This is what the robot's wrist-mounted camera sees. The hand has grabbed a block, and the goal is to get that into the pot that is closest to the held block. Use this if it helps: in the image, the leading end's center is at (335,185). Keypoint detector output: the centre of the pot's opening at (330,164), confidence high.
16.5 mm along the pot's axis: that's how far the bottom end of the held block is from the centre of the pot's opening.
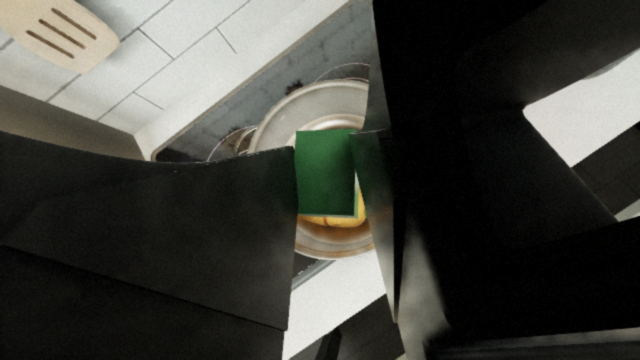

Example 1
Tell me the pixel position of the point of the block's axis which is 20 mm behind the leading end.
(330,179)

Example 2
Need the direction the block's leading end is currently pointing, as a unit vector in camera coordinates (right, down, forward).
[0.19, 0.18, 0.96]

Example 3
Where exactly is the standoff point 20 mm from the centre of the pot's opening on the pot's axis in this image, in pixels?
(325,156)

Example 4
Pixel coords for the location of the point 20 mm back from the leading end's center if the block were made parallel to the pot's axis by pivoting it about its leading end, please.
(330,179)

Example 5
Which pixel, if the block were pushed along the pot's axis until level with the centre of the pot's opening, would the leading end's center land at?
(338,189)

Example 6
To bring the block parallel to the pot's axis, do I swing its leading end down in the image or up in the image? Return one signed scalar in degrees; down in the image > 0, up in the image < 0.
-1

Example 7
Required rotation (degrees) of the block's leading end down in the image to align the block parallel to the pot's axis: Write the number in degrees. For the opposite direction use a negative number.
-1

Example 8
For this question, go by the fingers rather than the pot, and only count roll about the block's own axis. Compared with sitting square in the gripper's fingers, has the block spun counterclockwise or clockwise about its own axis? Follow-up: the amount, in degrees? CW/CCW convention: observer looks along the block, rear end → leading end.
11 deg clockwise

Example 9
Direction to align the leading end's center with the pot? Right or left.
Left

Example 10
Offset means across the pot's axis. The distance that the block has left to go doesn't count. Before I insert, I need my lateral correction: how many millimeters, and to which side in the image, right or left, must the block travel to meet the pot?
5.3 mm, left

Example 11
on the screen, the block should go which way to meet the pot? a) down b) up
b

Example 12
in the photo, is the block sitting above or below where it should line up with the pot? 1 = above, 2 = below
2
